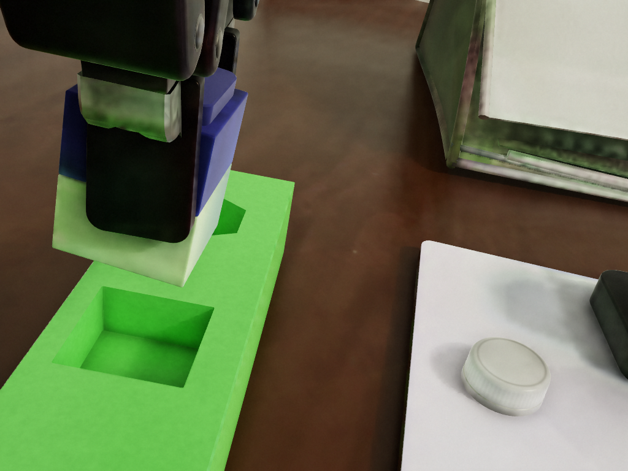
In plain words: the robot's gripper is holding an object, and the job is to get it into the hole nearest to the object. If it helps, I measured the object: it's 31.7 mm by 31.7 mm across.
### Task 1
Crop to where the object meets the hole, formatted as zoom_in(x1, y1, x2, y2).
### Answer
zoom_in(0, 101, 370, 471)
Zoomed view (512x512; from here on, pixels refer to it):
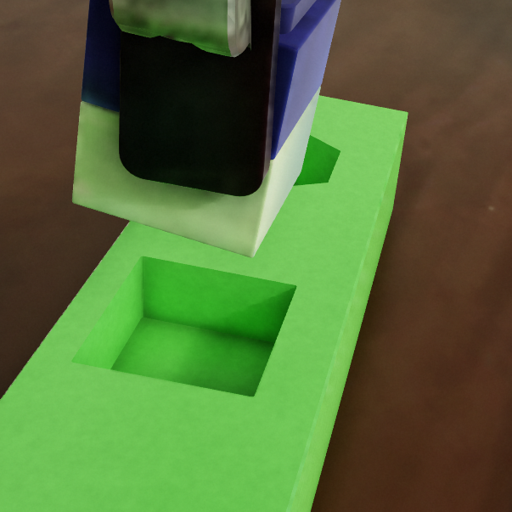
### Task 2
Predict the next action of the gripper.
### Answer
Tilt the object's rear end 6° to the left, pivoting on its lower end. Then guide it straight in.
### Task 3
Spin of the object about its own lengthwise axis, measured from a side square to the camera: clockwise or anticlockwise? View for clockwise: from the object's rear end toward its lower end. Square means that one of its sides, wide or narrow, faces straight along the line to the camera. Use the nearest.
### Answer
Clockwise
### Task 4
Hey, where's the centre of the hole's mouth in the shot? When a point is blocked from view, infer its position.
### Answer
(193, 320)
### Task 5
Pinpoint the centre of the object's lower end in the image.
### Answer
(195, 186)
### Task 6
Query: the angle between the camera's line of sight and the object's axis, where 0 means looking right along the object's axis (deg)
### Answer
57°
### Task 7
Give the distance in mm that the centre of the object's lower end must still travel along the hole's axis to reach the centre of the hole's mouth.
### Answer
33 mm
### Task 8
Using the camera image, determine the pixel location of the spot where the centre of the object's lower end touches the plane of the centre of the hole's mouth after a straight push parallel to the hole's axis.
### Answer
(192, 323)
